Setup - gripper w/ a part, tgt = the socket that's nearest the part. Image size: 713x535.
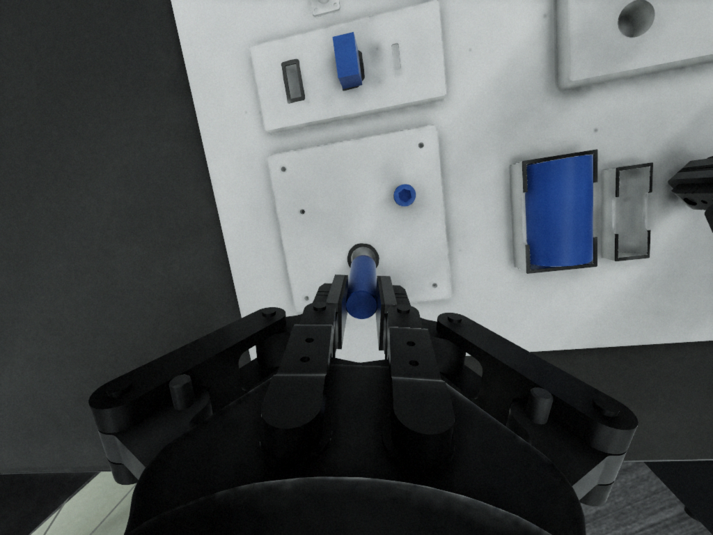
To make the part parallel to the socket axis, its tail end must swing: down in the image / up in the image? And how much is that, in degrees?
11° up
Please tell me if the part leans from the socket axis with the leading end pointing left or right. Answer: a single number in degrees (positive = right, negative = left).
-5
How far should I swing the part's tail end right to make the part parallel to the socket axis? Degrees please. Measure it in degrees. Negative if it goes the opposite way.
-5
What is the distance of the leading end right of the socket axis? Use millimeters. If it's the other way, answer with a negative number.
+1.6
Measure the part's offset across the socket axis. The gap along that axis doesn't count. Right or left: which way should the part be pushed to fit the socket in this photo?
It should be pushed to the left.
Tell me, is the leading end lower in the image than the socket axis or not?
yes
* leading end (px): (363, 266)
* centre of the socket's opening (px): (363, 259)
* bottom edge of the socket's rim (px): (363, 271)
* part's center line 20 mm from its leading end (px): (362, 279)
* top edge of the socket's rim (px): (363, 246)
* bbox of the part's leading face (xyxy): [350, 254, 375, 278]
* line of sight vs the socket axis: 12°
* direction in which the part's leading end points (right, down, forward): [0.04, -0.38, 0.92]
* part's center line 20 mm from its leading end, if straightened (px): (359, 273)
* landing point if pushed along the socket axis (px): (365, 262)
